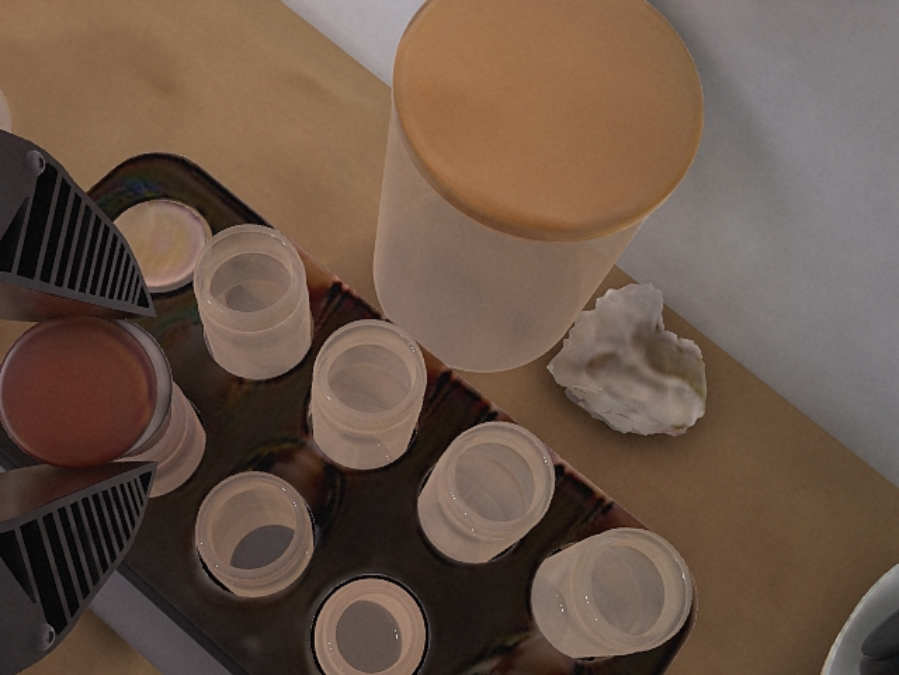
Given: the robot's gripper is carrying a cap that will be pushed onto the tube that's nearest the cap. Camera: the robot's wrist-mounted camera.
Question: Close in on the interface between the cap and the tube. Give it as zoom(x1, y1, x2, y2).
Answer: zoom(0, 230, 330, 560)
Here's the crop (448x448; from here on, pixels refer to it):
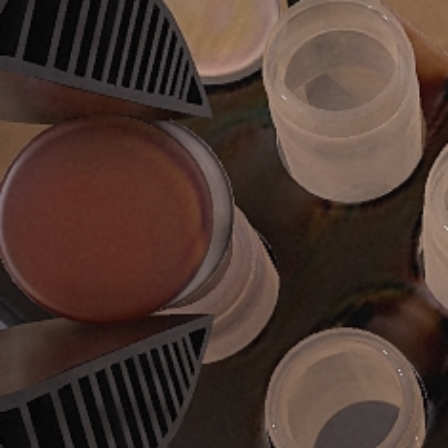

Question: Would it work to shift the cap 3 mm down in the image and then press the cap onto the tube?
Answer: Not yet. That move goes the wrong way. Tilt the cap's upper end 20° up in the image, pivoting on its lower end. Move the cap 3 mm up in the image. Then push it straight on.

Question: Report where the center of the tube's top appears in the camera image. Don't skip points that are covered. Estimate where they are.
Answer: x=169, y=248

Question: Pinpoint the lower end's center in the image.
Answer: x=130, y=214

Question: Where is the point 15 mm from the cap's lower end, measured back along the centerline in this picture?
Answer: x=103, y=219

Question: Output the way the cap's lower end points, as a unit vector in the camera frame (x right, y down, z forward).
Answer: [-0.14, 0.01, 0.99]

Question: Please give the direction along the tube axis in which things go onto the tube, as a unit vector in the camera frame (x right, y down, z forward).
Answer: [-0.13, 0.35, 0.93]

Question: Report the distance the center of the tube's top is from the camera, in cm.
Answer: 22.7 cm

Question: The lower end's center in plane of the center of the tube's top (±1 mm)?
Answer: No

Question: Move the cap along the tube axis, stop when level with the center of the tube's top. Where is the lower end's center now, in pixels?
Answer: x=171, y=265

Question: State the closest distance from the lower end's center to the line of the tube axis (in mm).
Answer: 3 mm
